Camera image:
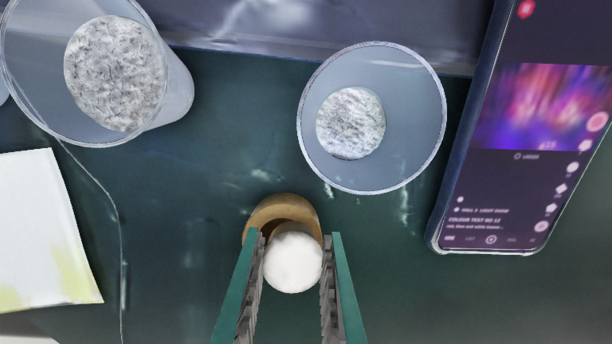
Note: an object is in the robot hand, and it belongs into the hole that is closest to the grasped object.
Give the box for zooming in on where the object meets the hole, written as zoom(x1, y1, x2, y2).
zoom(240, 200, 360, 320)
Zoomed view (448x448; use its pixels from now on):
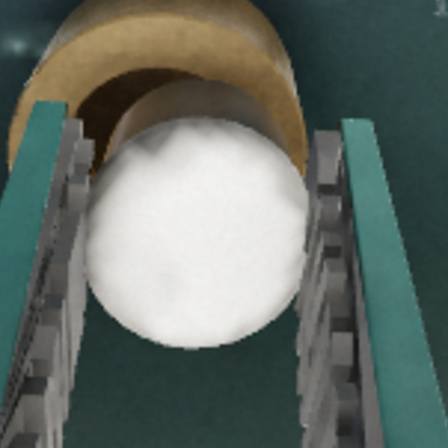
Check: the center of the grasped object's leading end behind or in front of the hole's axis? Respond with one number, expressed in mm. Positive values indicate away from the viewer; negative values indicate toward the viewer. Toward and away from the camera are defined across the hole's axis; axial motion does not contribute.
-0.8
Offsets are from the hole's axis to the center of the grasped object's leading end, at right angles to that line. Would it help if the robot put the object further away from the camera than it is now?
Yes
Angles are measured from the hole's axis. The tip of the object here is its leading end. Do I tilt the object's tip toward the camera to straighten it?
Yes.
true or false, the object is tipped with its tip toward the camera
false
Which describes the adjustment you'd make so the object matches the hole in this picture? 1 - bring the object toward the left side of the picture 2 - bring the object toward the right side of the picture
1
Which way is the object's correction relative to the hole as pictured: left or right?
Left
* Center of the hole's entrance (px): [158, 158]
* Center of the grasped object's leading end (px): [197, 166]
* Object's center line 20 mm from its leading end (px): [197, 230]
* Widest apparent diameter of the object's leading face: 184 px
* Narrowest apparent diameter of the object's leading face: 176 px
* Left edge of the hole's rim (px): [62, 150]
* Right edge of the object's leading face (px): [289, 173]
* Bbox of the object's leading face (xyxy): [105, 77, 289, 254]
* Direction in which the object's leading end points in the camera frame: [-0.05, -0.09, 0.99]
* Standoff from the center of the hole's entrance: 3.2 mm
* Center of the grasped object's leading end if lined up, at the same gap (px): [156, 168]
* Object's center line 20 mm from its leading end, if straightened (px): [194, 242]
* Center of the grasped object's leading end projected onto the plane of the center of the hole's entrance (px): [198, 156]
